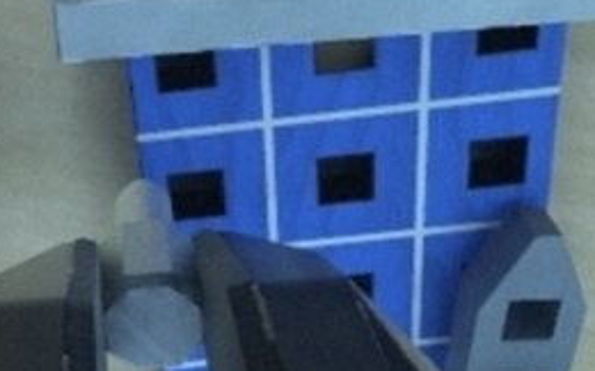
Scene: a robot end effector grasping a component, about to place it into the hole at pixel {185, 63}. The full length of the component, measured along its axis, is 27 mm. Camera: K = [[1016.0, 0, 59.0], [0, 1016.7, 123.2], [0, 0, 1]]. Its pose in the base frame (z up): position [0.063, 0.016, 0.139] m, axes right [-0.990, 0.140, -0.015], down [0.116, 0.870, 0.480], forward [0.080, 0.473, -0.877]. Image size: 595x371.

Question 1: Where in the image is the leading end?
(142, 193)
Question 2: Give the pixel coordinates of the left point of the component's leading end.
(120, 197)
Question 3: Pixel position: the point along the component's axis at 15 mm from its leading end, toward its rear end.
(147, 260)
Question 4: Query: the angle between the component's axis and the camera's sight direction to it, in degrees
28.3
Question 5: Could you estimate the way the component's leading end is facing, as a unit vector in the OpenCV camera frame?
[0.04, -0.41, 0.91]
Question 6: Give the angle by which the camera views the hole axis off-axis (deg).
26.0
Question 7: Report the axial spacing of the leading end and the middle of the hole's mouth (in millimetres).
25.9
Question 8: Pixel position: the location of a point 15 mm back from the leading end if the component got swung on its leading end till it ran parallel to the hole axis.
(150, 269)
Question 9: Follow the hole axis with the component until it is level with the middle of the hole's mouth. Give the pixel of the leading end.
(131, 95)
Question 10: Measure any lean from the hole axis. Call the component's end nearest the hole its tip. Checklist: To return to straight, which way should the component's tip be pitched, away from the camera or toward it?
The tip should be pitched 4.5° toward the camera.
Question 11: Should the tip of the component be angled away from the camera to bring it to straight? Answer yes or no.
no
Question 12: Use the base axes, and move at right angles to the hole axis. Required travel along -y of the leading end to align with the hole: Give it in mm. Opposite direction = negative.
3.9
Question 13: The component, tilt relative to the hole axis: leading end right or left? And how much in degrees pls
0.4° right
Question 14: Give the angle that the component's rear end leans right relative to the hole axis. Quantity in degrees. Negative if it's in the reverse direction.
-0.4
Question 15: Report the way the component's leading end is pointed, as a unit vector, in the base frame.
[-0.01, 0.08, -1.00]
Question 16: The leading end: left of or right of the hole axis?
left
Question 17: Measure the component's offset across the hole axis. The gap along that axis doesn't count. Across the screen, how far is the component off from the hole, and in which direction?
8.1 mm to the left
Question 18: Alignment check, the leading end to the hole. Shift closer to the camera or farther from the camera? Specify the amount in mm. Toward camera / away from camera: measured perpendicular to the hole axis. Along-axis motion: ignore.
3.5 mm closer
